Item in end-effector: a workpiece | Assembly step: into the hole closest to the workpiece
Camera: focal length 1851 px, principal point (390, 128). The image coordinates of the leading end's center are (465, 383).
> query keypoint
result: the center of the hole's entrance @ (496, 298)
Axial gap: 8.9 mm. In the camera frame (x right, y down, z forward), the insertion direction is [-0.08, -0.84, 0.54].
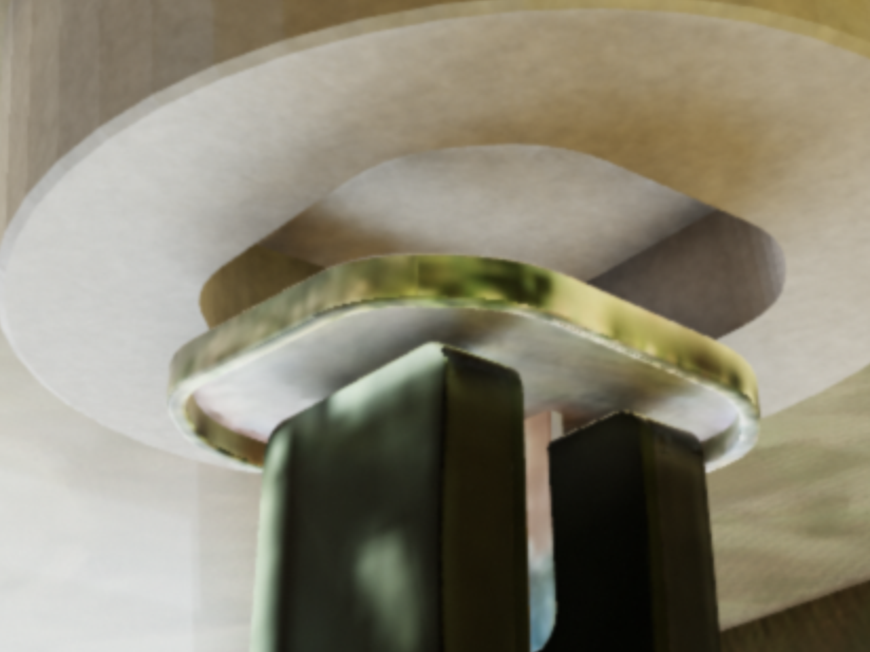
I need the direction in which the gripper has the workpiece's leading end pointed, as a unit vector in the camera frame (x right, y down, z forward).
[0.01, -0.85, 0.52]
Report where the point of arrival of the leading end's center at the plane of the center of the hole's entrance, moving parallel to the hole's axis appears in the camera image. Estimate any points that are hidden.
(453, 277)
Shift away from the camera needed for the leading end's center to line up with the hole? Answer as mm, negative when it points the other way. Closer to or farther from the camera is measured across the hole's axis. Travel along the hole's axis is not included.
4.3
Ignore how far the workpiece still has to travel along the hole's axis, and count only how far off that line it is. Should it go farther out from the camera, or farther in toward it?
Farther out from the camera, 4.3 mm.
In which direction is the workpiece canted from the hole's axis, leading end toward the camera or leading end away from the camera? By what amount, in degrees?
1° toward
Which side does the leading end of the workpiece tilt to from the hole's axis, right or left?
Right
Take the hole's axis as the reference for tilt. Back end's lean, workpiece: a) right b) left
b
